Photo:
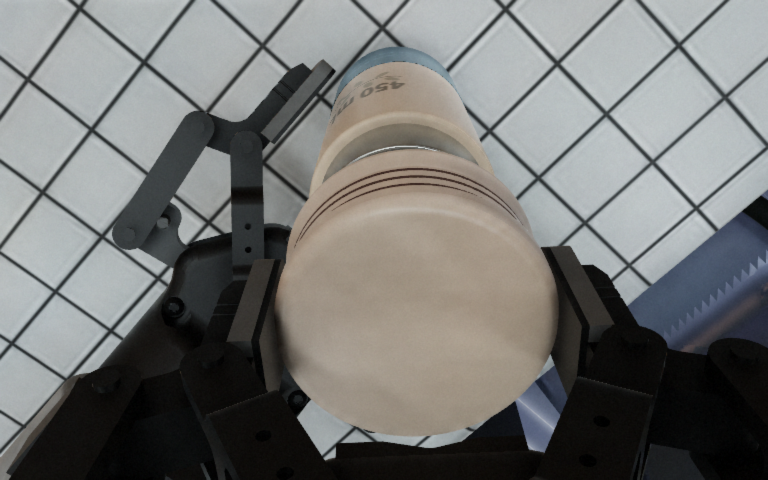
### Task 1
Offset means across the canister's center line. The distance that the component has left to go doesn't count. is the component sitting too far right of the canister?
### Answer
yes

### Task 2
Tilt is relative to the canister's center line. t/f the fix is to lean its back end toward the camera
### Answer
true

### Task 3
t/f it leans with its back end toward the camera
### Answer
false

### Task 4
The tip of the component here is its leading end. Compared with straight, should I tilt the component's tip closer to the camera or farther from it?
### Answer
Farther from the camera.

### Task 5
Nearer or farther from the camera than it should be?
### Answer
nearer
